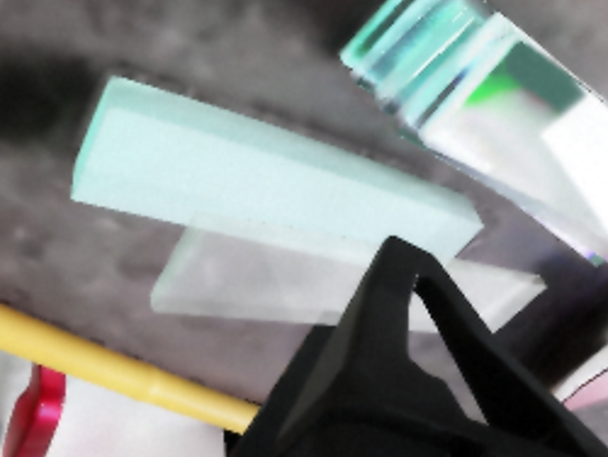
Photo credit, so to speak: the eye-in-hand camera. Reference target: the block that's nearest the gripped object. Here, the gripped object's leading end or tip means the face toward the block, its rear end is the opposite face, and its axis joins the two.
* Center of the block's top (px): (301, 211)
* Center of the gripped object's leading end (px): (379, 282)
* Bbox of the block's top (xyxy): [69, 103, 486, 284]
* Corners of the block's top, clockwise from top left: (106, 103), (486, 225), (429, 284), (69, 201)
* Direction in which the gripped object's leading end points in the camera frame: [-0.36, -0.81, 0.47]
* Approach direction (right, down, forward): [-0.29, -0.79, 0.54]
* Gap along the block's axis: 0.0242 m
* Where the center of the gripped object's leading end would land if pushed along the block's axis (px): (355, 219)
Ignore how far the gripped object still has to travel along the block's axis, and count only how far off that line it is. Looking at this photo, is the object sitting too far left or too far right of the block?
It's sitting too far right.
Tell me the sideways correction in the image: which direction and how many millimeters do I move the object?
Left, 13.9 mm
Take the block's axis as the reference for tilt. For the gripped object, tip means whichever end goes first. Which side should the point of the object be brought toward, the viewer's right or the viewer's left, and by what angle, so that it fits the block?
The viewer's right, 3.7°
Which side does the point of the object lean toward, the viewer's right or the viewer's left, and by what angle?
The viewer's left, 3.7°
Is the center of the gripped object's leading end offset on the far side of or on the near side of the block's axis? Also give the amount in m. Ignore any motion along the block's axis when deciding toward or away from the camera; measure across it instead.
0.0104 m to the far side
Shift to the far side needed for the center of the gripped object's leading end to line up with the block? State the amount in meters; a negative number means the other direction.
-0.0104
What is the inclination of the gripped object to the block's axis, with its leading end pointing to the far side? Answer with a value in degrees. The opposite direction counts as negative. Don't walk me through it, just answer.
-4.6
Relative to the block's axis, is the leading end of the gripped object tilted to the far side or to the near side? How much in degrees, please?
4.6° to the near side
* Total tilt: 5.9°
